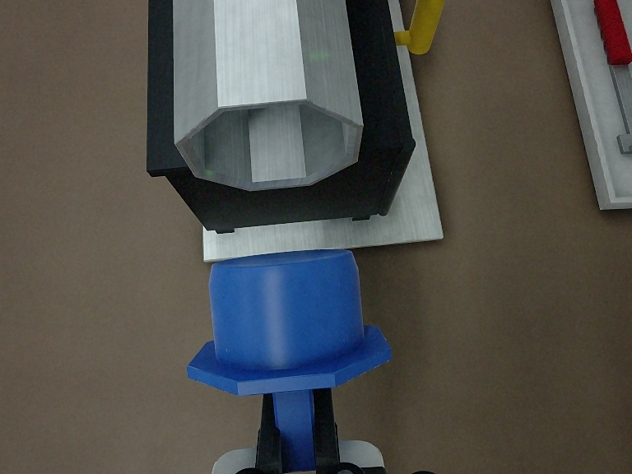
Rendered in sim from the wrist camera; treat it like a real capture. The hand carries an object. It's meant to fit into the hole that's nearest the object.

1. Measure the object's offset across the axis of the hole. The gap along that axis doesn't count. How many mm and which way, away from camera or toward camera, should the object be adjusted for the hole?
8.8 mm toward the camera.
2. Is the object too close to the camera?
No.
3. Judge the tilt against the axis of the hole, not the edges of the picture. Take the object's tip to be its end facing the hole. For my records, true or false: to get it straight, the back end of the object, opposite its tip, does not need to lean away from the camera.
True
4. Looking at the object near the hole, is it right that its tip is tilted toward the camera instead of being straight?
Yes
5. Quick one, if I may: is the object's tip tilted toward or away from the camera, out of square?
Toward
